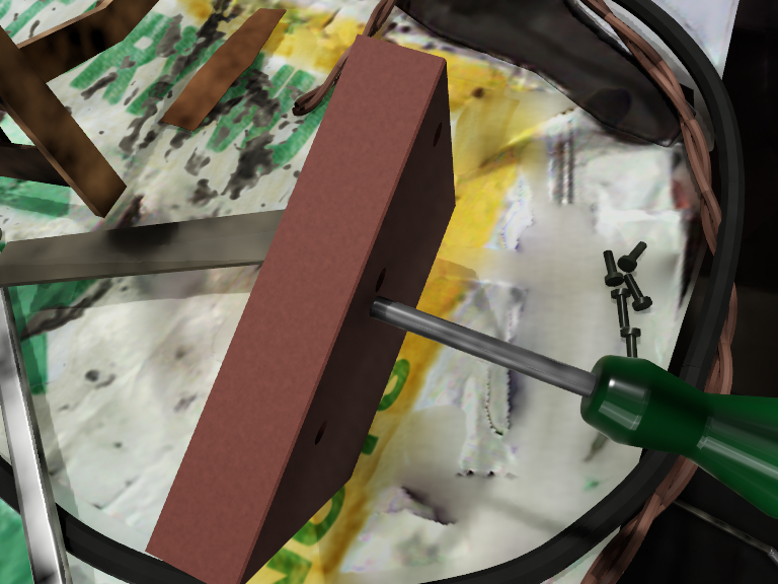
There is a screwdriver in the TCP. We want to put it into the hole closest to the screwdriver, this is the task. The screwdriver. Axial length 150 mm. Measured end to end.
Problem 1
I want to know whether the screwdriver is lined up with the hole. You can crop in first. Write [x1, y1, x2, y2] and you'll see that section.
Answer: [280, 190, 490, 400]
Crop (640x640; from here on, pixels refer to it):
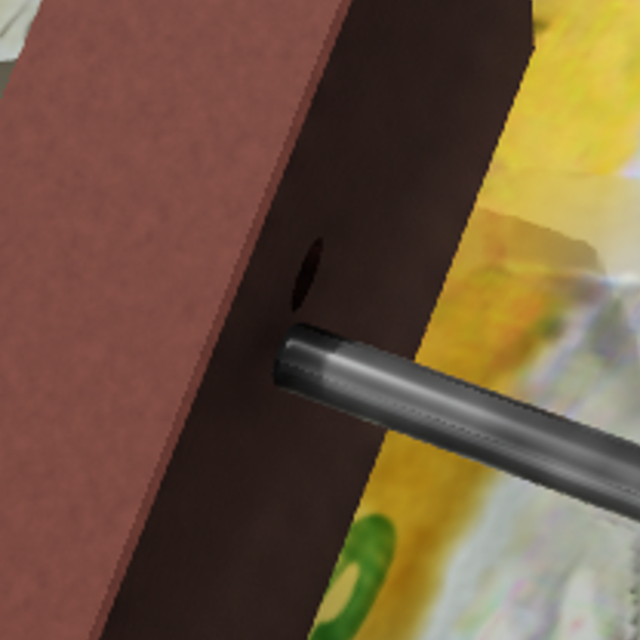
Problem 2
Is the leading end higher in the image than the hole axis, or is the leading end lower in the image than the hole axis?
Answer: lower
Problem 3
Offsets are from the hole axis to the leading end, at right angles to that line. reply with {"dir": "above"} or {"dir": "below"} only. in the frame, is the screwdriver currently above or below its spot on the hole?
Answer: {"dir": "below"}
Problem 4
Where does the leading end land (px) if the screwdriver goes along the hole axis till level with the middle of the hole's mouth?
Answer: (264, 344)
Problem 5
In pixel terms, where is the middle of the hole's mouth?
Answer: (306, 274)
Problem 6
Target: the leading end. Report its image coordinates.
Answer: (282, 351)
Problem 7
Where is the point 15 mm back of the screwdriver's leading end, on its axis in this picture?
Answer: (475, 422)
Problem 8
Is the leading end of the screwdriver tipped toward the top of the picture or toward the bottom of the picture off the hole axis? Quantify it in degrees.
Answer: 1 deg down
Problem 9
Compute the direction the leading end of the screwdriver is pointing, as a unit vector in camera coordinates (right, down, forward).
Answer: [-0.92, -0.33, 0.19]
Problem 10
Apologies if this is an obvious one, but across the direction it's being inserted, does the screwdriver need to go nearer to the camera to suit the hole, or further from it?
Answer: further
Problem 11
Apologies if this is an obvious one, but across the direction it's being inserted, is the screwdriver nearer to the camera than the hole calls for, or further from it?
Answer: nearer
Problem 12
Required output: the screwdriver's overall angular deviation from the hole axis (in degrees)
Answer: 1
